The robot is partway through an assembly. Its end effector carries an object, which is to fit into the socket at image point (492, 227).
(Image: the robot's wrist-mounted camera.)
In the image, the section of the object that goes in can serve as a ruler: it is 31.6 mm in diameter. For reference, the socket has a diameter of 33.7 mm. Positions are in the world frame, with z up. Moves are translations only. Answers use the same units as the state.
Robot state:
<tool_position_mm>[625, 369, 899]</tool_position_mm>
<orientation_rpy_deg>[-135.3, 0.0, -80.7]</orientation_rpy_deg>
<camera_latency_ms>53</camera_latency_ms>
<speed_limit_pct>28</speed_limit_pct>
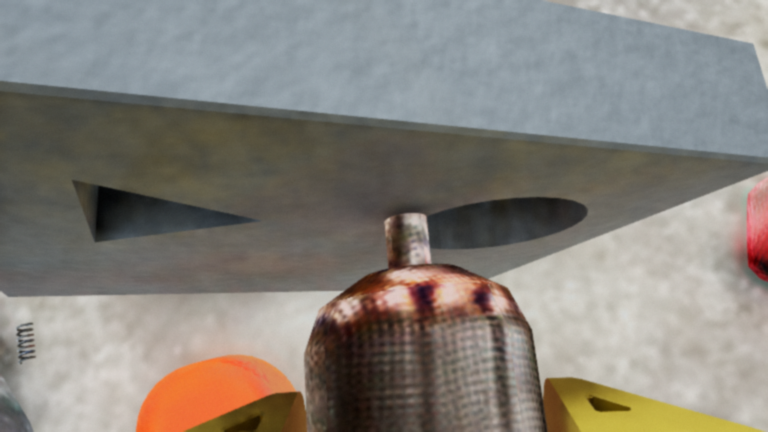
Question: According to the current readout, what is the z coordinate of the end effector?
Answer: 899 mm
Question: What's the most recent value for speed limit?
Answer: 28%
